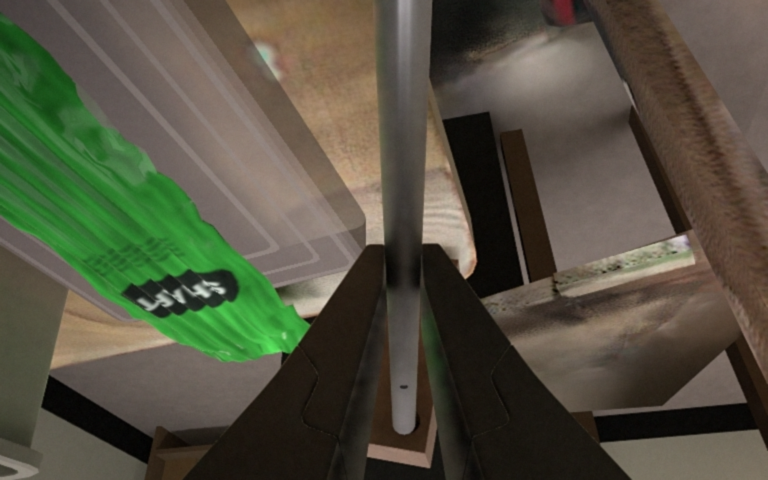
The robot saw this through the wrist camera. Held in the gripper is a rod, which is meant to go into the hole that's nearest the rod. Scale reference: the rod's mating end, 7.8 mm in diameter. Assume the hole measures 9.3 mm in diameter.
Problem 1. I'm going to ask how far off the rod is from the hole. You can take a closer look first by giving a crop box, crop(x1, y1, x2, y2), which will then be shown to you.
crop(360, 380, 460, 480)
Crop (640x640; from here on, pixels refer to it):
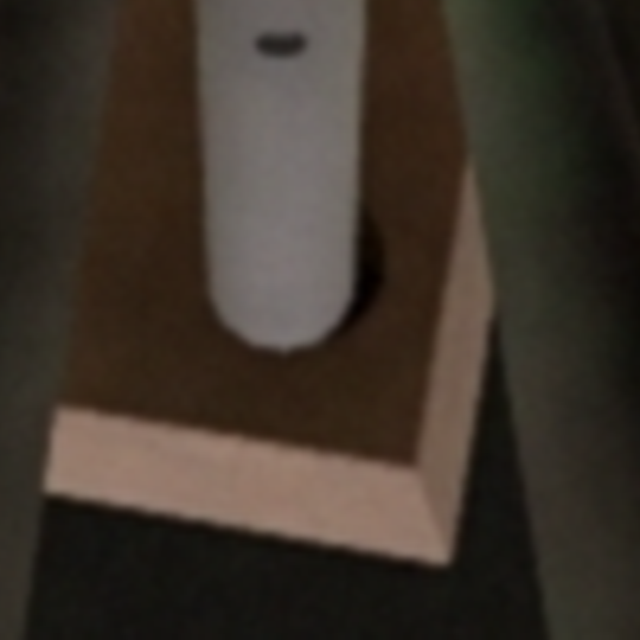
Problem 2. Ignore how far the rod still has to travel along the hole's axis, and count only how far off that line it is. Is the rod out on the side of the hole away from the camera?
No
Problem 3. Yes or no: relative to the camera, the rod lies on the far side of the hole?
No
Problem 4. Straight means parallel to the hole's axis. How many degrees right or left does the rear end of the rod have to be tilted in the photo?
8° left.
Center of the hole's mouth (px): (305, 260)
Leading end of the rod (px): (280, 283)
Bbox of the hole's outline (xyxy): [226, 181, 386, 341]
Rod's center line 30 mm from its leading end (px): (279, 58)
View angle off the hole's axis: 21°
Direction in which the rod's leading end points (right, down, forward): [0.03, 0.61, 0.79]
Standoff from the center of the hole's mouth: 8.4 mm
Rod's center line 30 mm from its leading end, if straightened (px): (191, 64)
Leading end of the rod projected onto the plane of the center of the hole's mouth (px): (301, 335)
